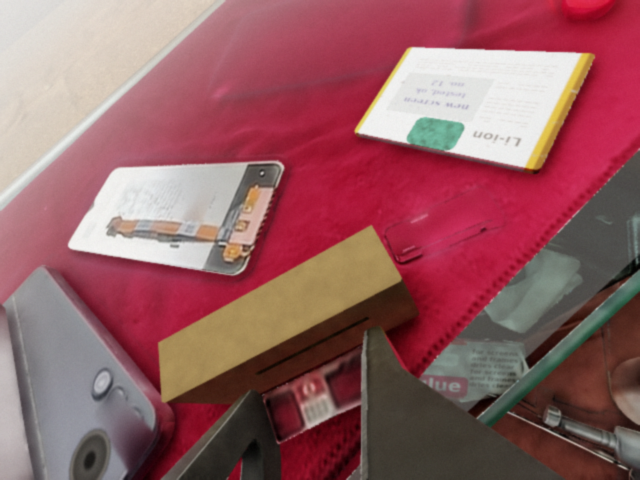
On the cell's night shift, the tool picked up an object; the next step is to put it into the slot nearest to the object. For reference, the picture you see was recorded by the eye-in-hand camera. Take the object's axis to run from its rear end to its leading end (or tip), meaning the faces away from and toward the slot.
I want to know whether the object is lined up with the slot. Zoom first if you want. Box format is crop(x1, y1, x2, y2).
crop(210, 210, 450, 450)
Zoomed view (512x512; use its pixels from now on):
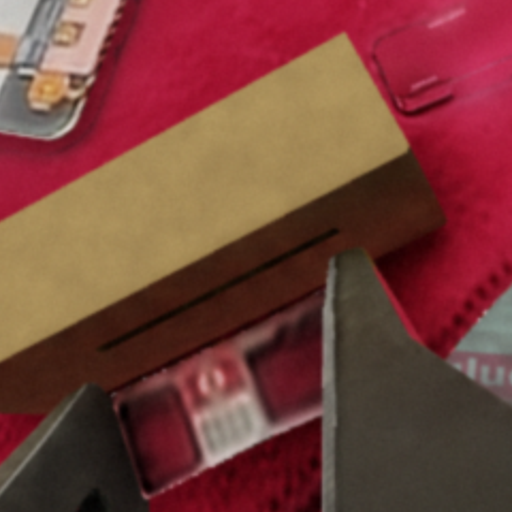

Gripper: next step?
Tilt the object's rear end 3.7° to the left and 10.3° nearer to the camera, pivoting on its leading end. Twist it 8.7° anticlockwise, as seen from its rear end. Then push it straight in.

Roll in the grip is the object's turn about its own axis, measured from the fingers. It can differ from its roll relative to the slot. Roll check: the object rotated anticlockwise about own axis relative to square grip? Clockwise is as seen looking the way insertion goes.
no
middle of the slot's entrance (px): (214,292)
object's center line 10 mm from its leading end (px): (258,398)
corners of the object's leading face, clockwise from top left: (106,392), (354,272), (354,273), (110,391)
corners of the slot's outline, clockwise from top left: (92,350), (335,227), (341,232), (103,352)
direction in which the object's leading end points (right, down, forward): [-0.40, -0.83, 0.39]
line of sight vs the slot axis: 72.8°
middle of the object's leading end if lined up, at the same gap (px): (228,333)
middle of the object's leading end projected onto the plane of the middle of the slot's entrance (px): (217,291)
